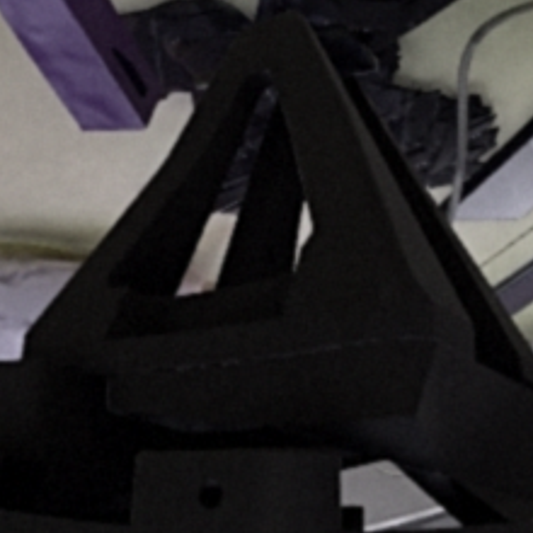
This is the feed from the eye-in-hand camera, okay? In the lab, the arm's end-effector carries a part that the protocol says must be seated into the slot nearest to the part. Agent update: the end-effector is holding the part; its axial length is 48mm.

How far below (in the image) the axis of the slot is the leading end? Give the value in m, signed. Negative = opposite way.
0.0000
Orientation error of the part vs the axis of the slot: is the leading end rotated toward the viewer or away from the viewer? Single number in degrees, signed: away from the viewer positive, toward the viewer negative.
10.2
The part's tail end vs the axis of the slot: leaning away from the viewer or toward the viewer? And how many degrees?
10.2° toward
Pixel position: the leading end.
(179, 65)
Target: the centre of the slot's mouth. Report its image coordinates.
(130, 69)
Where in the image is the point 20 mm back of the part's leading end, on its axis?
(249, 60)
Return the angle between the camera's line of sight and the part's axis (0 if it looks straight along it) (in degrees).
49.9
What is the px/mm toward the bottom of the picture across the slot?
4.2
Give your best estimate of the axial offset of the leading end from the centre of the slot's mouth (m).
0.0135
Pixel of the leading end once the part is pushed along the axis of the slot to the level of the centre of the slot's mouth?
(131, 69)
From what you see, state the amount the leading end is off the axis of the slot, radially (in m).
0.0005
